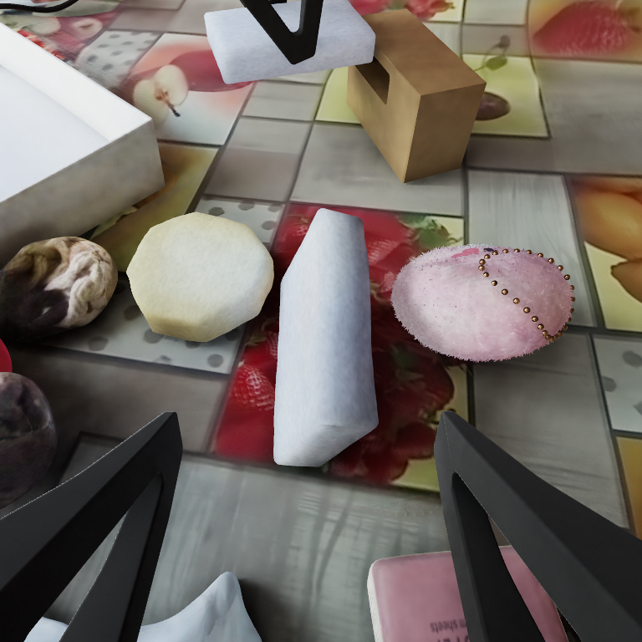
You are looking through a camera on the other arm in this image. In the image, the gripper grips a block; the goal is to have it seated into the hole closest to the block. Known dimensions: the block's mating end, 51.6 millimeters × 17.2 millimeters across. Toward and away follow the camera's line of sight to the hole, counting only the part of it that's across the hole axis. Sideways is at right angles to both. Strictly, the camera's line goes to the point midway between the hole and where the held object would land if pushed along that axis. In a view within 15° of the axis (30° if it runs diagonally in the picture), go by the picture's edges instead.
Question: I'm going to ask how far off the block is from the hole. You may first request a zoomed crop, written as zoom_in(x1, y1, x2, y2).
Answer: zoom_in(120, 0, 430, 310)
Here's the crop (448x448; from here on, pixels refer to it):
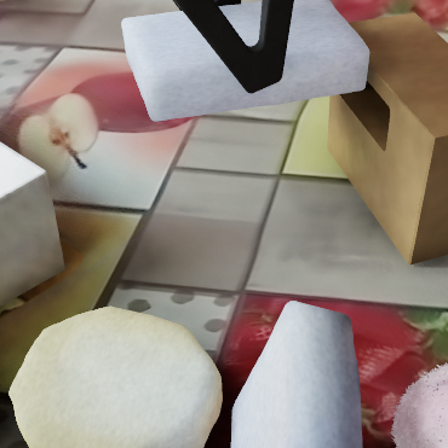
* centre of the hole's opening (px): (362, 100)
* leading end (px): (346, 40)
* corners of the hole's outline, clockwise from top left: (340, 50), (391, 108), (385, 153), (338, 93)
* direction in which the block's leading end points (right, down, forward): [0.94, -0.26, 0.20]
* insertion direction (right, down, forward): [0.94, -0.27, 0.19]

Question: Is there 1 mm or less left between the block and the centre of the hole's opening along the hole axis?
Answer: yes
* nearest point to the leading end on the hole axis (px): (360, 100)
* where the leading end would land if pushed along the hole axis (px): (348, 40)

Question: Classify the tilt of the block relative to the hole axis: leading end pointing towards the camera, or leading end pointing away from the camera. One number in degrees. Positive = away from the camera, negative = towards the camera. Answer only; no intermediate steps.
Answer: 0

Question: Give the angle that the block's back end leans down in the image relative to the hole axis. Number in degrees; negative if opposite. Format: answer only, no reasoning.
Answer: -1

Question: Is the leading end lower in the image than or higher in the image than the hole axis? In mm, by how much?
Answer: higher, 22.3 mm

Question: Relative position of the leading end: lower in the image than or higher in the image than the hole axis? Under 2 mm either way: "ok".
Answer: higher

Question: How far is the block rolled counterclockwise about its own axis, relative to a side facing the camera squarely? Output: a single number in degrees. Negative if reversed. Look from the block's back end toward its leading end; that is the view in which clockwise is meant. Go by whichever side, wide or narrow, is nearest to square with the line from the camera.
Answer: -25

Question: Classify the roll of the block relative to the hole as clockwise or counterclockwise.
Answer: clockwise
